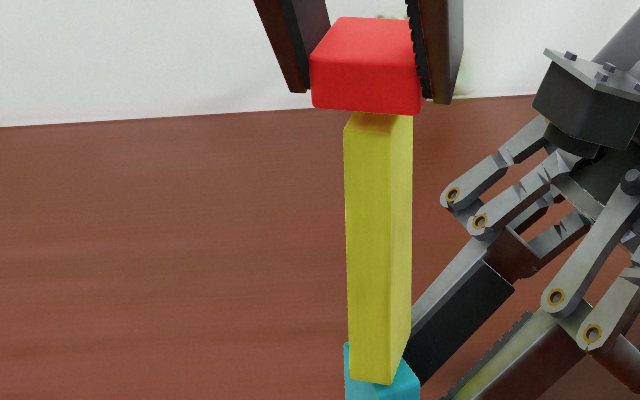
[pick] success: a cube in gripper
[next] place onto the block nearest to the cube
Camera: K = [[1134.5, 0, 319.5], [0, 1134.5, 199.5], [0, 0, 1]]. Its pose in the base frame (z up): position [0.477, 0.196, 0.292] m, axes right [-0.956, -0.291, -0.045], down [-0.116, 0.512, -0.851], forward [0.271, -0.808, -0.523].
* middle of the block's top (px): [379, 107]
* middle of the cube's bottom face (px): [377, 89]
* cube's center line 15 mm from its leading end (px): [375, 38]
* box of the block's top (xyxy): [341, 83, 414, 133]
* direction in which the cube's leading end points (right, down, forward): [0.06, 0.86, 0.51]
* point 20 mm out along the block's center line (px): [377, 41]
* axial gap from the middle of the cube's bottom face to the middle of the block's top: 6.7 mm
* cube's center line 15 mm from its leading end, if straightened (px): [376, 39]
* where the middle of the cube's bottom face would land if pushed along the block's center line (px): [378, 111]

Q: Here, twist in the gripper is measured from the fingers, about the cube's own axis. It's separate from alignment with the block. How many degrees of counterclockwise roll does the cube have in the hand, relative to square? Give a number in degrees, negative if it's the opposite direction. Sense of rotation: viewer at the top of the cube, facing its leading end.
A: 0

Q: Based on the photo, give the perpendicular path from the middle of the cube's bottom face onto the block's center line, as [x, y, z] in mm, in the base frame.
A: [0.5, -2.5, 0.0]

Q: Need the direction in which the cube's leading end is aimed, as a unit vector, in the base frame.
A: [-0.02, 0.01, -1.00]

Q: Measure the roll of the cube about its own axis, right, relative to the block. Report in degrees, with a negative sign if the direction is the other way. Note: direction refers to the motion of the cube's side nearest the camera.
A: 0

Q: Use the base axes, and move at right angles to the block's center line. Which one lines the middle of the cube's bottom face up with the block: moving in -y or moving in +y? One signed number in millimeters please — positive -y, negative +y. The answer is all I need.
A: +2.5

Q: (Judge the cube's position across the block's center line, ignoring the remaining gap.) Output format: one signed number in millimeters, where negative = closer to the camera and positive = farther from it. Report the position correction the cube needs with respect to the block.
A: 2.5

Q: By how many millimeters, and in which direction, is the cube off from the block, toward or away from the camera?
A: 2.5 mm toward the camera

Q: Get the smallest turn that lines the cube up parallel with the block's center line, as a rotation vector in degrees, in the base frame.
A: [-1, -1, 0]

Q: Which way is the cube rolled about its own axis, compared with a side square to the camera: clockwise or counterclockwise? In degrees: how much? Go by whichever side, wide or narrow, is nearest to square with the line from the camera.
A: clockwise, 16°
